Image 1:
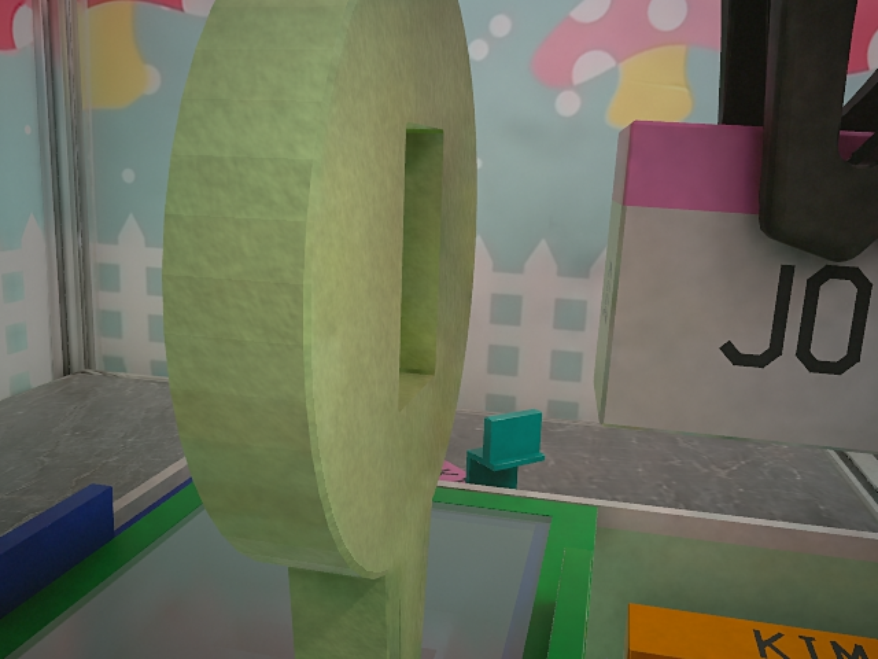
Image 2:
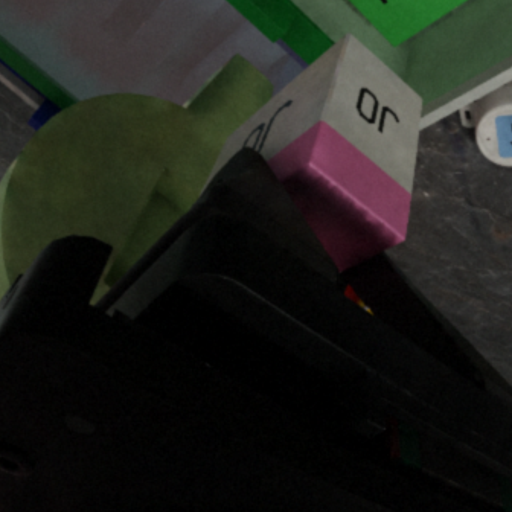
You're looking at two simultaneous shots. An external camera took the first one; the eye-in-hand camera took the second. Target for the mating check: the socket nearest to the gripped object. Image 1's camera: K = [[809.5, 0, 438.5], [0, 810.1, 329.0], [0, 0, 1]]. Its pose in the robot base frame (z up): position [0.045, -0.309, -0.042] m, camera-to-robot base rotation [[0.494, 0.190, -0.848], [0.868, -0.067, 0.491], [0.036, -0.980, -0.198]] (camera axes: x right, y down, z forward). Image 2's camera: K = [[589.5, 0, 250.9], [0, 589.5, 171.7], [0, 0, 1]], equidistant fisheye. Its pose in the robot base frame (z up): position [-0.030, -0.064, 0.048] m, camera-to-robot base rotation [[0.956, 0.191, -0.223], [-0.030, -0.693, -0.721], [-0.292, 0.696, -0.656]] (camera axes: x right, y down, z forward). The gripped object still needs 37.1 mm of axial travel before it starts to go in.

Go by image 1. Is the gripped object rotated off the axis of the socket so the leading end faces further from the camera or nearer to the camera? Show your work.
Leading end at (609, 269)
30 mm back along its center line: (775, 281)
If it were straight, that would be at (778, 279)
The difference has a component of 2.4 px further from the camera
At about 1.04 px/mm, that's 2.4 / 1.04 = 2.3 mm
Its back end leans asin(2.3 / 30) = 4° that way, so its leading end points nearer to the camera
Answer: Nearer

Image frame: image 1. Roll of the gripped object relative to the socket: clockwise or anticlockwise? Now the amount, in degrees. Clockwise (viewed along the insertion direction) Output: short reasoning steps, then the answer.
Across its leading end, its midline runs from (595, 403) to (624, 124)
Matched to the socket, that would run from (595, 403) to (624, 124)
So it's rolled about 0°
Answer: 0°

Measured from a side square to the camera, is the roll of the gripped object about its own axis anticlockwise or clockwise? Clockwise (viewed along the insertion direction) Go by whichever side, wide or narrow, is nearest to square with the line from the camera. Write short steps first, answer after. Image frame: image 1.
Across its leading end, its midline runs from (595, 403) to (624, 124)
Square to the camera, that would run from (596, 407) to (623, 126)
So it's rolled about 6° anticlockwise
Answer: Anticlockwise

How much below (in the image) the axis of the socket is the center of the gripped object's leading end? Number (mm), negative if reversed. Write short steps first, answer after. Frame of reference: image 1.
Leading end at (609, 269), socket at (422, 263)
Gap along the axis ≈ 37.1 mm
Pushed straight in, it lands at (418, 257)
Its miss has a component of 6.1 px toward the top of the picture
Scale that way ≈ 5.01 px/mm
Offset = 6.1 / 5.01 = 1.2 mm
Answer: -1.2

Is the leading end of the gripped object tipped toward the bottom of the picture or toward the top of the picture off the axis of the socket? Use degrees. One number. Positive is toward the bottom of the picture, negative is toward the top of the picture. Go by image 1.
-1

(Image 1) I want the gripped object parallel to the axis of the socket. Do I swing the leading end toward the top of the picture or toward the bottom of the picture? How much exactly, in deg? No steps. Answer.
Down, 1°

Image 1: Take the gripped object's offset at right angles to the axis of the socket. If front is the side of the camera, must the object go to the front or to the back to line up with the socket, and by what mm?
To the back, 3.2 mm.

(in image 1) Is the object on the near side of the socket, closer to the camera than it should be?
Yes
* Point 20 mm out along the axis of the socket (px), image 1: (520, 269)
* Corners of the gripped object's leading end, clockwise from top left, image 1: (618, 129), (631, 119), (598, 427), (592, 384)
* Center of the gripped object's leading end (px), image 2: (238, 220)
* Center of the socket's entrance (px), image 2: (170, 245)
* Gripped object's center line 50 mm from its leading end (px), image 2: (349, 144)
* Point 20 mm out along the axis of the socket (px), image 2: (201, 228)
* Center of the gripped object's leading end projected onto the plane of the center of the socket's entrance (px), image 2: (175, 254)

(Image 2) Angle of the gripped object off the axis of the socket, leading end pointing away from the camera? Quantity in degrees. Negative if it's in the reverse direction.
1
